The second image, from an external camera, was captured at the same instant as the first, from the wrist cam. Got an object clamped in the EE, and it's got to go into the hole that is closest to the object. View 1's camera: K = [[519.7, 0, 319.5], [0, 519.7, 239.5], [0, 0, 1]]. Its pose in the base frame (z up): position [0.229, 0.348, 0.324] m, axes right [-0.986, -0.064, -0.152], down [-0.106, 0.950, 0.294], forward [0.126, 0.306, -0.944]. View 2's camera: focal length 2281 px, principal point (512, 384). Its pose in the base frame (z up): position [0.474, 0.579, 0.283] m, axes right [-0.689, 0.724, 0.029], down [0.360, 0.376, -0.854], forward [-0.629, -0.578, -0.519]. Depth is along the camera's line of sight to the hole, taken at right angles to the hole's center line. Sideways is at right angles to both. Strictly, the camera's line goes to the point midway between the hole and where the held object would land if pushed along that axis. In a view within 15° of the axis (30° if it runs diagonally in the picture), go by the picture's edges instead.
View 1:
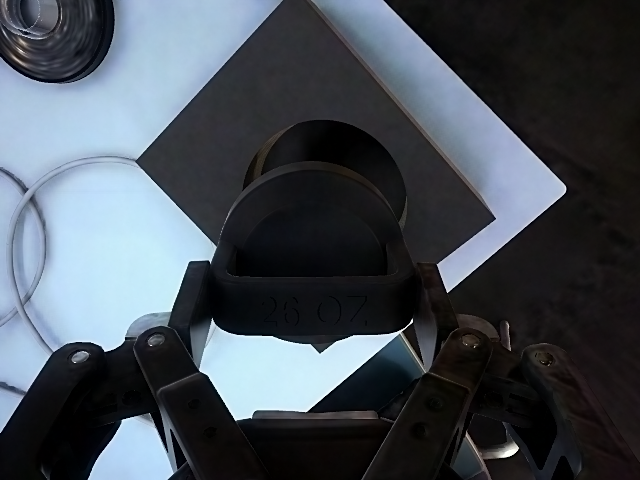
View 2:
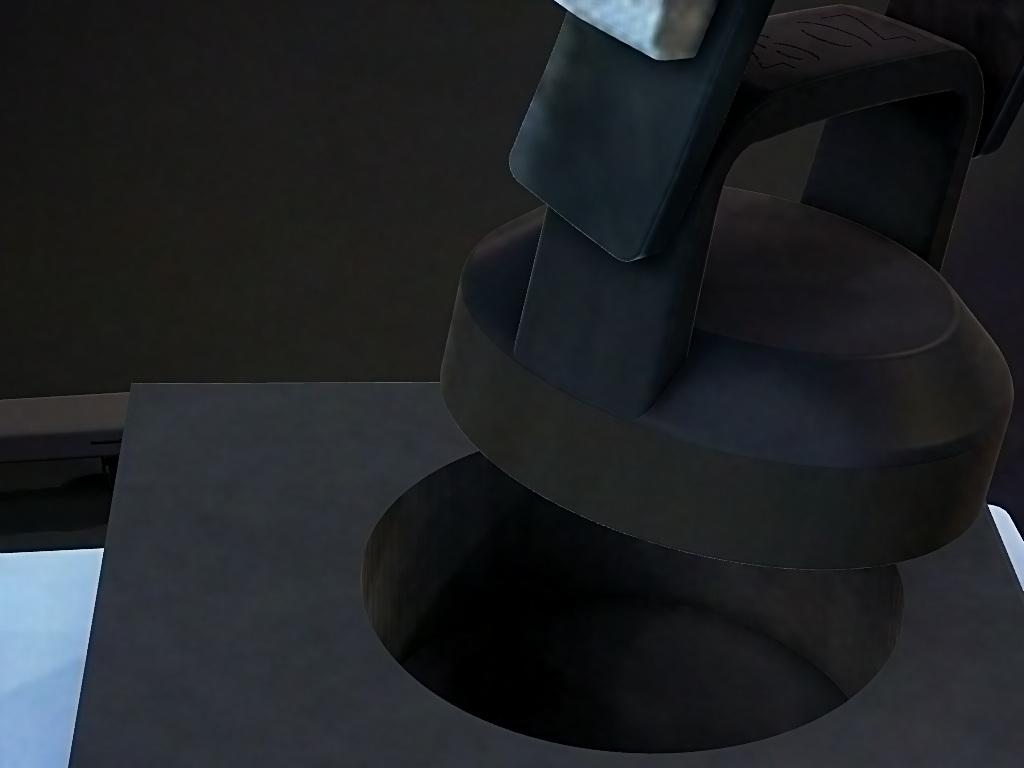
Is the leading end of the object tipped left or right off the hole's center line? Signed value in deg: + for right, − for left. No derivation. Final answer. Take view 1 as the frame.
-10.3
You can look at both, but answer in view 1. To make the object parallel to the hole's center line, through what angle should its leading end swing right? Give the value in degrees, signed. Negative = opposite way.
10.3
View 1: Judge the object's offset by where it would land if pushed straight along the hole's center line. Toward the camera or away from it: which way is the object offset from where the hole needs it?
Away
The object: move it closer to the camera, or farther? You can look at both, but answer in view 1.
Closer
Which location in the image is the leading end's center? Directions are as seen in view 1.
(311, 248)
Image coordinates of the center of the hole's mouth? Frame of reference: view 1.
(322, 205)
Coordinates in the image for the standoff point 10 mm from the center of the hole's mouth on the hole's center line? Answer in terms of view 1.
(319, 210)
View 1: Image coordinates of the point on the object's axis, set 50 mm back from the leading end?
(312, 302)
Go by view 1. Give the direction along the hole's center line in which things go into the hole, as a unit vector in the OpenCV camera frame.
[0.15, -0.29, 0.94]
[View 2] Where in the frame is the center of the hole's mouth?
(631, 575)
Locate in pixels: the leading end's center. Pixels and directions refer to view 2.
(712, 425)
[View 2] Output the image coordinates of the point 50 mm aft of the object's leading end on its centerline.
(797, 81)
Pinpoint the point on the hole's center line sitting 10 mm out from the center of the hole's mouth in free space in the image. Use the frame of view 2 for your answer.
(635, 519)
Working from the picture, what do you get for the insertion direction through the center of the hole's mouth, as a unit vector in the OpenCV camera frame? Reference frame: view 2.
[-0.03, 0.85, 0.52]
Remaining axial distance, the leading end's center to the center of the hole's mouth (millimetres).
31 mm
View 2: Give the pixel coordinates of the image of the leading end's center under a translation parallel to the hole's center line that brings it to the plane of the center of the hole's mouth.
(695, 608)
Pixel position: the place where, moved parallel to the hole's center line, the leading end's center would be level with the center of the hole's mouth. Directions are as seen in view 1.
(322, 228)
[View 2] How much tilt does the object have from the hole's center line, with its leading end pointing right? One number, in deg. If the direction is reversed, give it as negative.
-8.2
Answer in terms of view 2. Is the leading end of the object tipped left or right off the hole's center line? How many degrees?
left, 8.2°
